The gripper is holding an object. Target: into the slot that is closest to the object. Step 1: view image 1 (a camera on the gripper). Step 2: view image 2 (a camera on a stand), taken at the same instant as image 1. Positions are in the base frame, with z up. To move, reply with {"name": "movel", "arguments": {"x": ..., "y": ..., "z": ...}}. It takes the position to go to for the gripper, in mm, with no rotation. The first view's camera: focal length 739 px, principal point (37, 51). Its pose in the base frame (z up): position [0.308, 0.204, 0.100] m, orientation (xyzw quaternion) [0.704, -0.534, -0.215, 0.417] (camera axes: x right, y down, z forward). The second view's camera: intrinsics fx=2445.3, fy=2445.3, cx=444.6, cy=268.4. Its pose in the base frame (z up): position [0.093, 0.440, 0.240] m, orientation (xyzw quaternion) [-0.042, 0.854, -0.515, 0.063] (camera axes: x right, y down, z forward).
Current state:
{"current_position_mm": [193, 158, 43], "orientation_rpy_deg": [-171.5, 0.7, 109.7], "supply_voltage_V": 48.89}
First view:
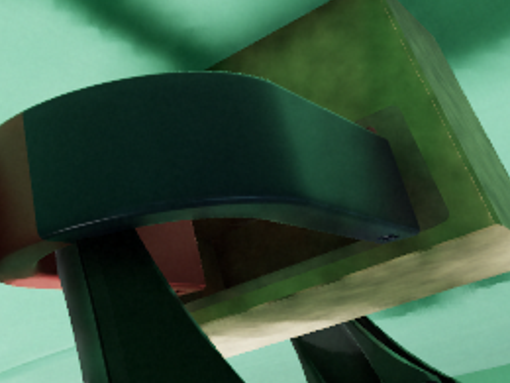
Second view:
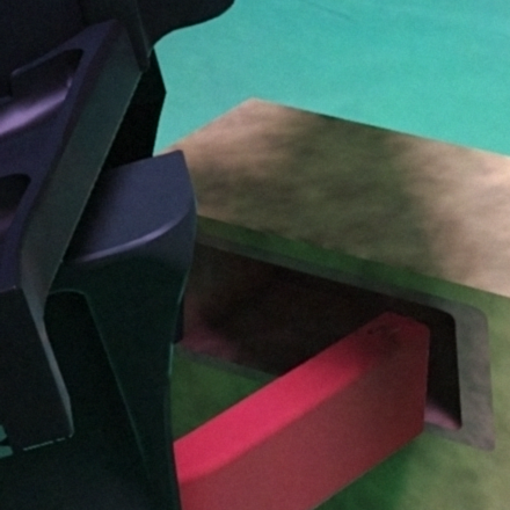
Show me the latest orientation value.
[-171.5, 0.7, 109.7]

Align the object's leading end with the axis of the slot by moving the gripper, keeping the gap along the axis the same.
{"name": "movel", "arguments": {"x": 191, "y": 159, "z": 41}}

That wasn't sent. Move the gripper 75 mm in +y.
{"name": "movel", "arguments": {"x": 193, "y": 233, "z": 43}}
